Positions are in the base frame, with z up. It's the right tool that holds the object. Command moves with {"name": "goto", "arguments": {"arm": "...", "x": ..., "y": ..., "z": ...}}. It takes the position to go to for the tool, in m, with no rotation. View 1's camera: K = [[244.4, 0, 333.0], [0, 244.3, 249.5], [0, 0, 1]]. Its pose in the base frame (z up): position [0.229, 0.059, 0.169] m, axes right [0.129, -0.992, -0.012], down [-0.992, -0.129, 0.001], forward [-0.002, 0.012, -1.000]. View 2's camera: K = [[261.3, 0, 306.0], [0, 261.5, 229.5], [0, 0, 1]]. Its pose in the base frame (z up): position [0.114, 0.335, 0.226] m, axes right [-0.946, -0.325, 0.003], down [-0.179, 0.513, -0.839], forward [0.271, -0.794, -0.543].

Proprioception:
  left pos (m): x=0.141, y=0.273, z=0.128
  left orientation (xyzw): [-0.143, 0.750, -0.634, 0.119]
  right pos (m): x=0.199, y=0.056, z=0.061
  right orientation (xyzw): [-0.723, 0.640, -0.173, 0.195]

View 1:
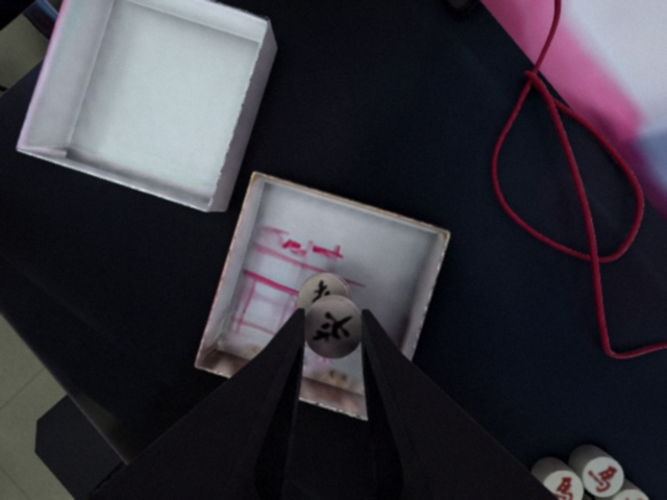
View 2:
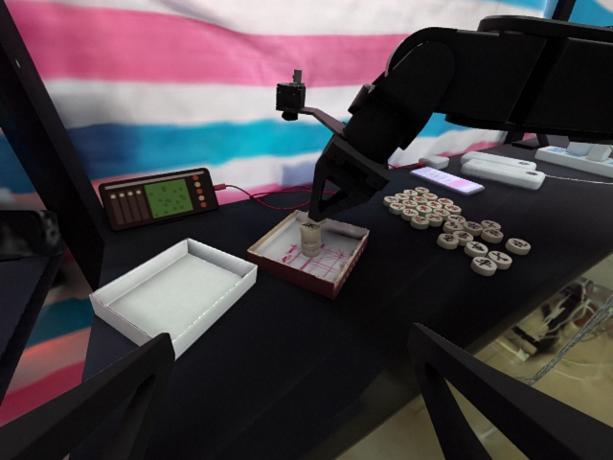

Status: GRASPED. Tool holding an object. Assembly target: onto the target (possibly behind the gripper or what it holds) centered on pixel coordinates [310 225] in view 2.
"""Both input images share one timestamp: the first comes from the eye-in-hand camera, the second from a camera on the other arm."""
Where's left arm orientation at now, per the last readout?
[-0.143, 0.750, -0.634, 0.119]
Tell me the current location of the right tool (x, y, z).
x=0.199, y=0.056, z=0.061
